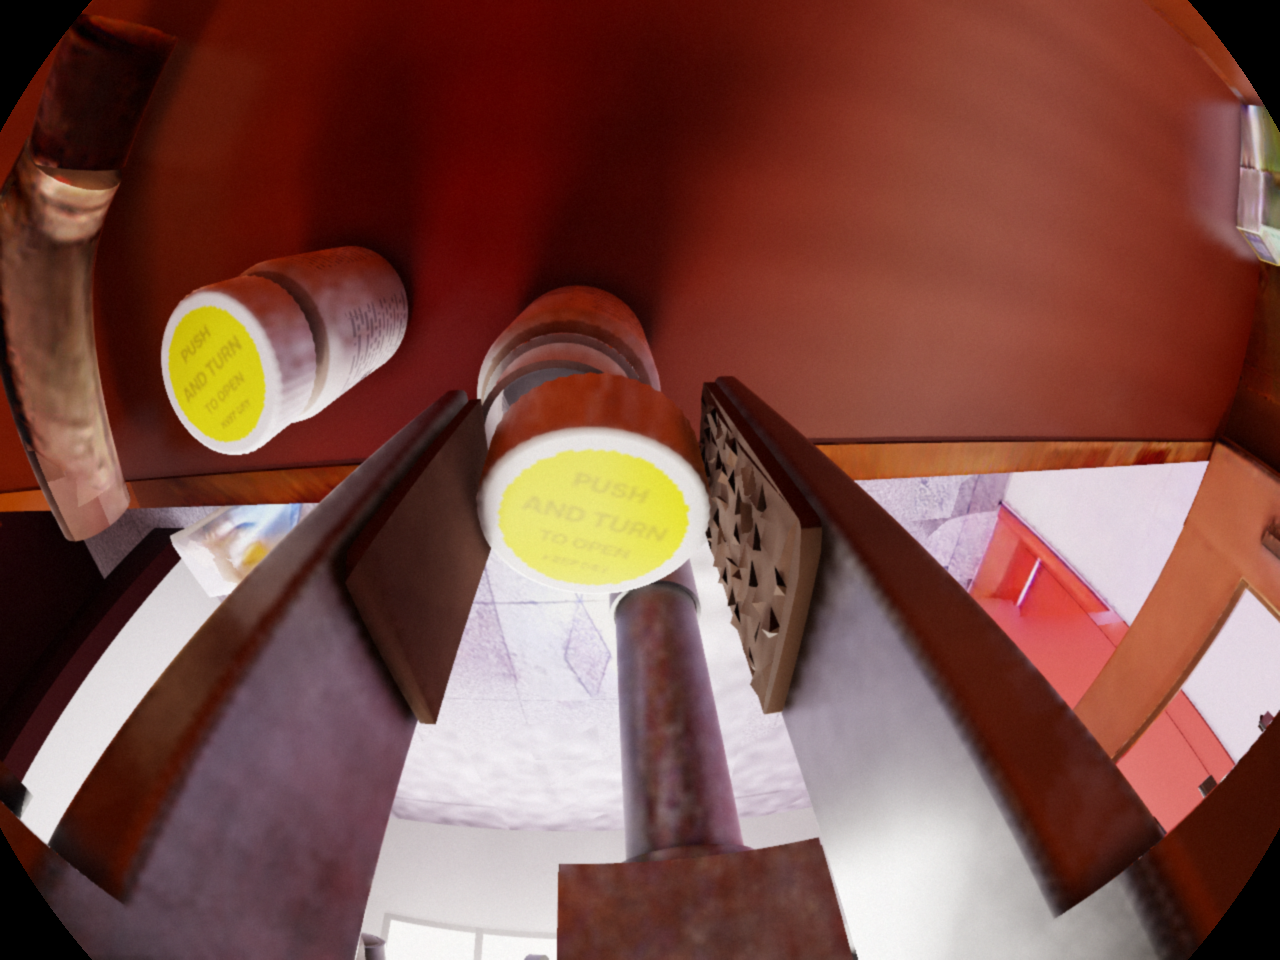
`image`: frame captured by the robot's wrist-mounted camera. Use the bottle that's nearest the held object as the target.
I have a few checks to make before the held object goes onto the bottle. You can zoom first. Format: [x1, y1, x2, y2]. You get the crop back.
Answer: [380, 180, 850, 650]
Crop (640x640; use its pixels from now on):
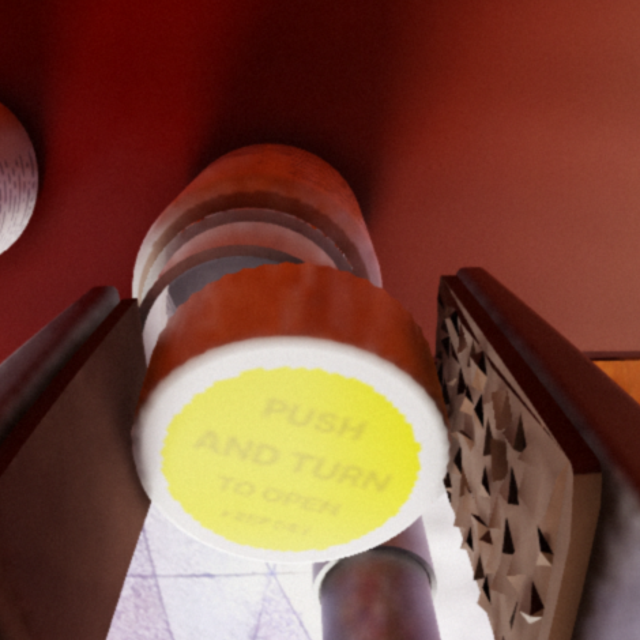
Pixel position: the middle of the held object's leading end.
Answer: x=292, y=389
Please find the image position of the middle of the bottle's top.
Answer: x=243, y=356
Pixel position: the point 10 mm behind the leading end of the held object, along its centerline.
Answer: x=291, y=441
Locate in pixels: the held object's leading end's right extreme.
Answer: x=430, y=403
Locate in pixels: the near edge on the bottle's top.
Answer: x=256, y=244
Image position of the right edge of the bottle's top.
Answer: x=359, y=370
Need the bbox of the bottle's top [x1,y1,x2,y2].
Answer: [132, 246, 359, 455]
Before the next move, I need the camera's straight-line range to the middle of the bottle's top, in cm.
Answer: 9.2 cm
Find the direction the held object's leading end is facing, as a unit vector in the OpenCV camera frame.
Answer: [-0.06, -0.64, 0.76]
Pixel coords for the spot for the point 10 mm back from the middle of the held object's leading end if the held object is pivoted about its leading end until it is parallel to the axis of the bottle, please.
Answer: x=290, y=428
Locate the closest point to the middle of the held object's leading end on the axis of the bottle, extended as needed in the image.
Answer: x=241, y=369
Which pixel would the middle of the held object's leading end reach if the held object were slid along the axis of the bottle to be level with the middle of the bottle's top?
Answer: x=292, y=376
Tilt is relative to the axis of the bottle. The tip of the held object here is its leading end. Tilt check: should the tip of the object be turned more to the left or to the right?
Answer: right
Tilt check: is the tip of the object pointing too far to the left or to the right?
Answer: left
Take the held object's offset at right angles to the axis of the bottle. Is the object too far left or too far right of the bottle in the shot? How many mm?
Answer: Right, 6.9 mm
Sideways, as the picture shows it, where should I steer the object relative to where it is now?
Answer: Further left
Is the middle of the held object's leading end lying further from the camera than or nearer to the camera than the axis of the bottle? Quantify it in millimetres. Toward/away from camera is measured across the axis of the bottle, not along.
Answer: 2.1 mm further
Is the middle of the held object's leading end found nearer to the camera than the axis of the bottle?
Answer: No
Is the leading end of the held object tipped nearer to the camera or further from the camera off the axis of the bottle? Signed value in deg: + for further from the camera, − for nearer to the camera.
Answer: -11
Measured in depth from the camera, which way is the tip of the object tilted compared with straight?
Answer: Toward the camera
